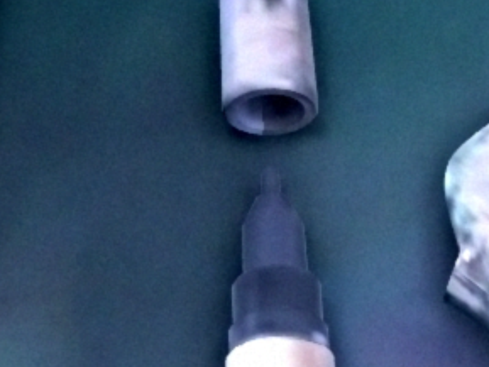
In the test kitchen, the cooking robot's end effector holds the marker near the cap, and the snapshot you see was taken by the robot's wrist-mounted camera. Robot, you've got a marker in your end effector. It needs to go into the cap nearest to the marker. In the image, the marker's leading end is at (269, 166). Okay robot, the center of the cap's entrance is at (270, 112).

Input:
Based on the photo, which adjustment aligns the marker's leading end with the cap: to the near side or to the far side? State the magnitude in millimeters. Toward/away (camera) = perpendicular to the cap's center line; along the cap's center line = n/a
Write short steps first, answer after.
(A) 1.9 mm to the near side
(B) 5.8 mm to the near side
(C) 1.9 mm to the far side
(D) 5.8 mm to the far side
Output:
Leading end at (269, 166), cap at (270, 112)
Gap along the axis ≈ 9.5 mm
Pushed straight in, it lands at (266, 118)
Its miss has a component of 5.9 px to the far side
Scale that way ≈ 3.15 px/mm
Offset = 5.9 / 3.15 = 1.9 mm
Final answer: A
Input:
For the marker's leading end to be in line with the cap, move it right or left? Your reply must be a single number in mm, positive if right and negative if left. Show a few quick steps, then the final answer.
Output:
Leading end at (269, 166), cap at (270, 112)
Gap along the axis ≈ 9.5 mm
Pushed straight in, it lands at (266, 118)
Its miss has a component of 4.0 px left
Scale that way ≈ 6.19 px/mm
Offset = 4.0 / 6.19 = 0.6 mm
Final answer: 0.6
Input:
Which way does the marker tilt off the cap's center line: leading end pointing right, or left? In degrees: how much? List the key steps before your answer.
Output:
Leading end at (269, 166)
30 mm back along its center line: (278, 331)
If it were straight, that would be at (278, 335)
The difference has a component of 0.3 px right
At about 6.63 px/mm, that's 0.3 / 6.63 = 0.0 mm
Its tail end leans asin(0.0 / 30) = 0° that way
Final answer: 0 degrees
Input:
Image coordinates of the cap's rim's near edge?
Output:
(269, 94)
